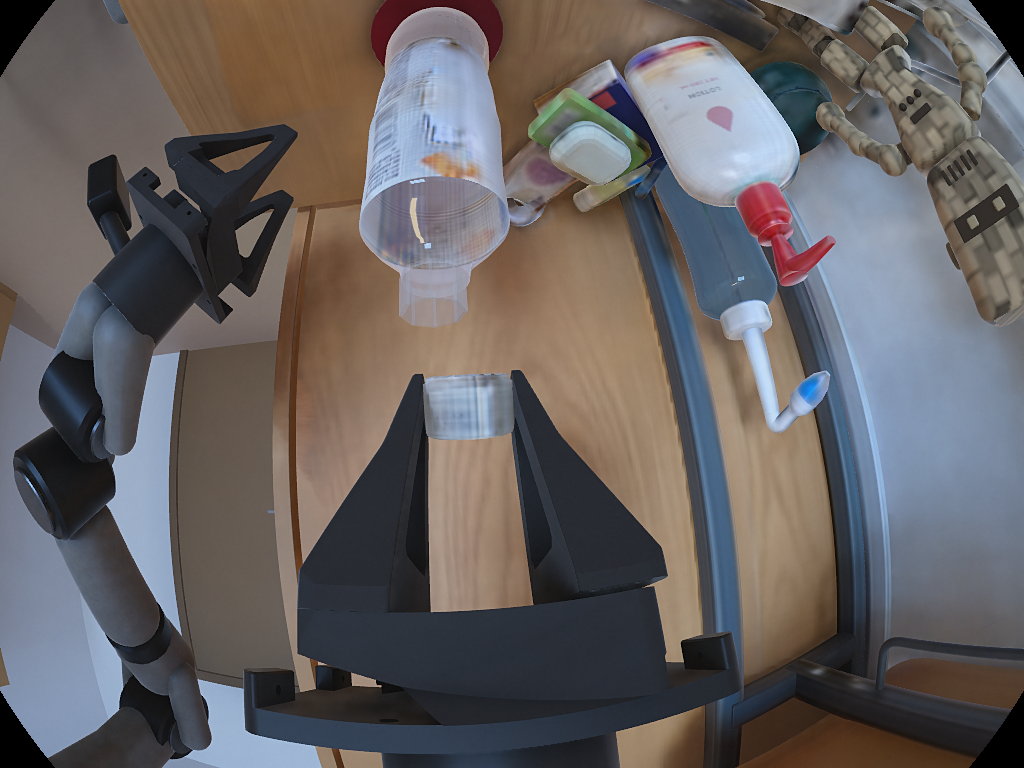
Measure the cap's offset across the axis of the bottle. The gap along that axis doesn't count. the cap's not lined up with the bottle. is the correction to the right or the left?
to the left
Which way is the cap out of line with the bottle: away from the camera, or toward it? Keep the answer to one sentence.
It is out of line toward the camera.
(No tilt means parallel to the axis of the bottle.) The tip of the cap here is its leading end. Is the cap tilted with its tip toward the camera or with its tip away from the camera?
It's tilted 16° with its tip toward the camera.
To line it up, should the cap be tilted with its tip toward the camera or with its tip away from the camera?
Tilt it 16° with its tip away from the camera.
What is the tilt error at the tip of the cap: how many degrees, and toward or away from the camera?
16° toward the camera
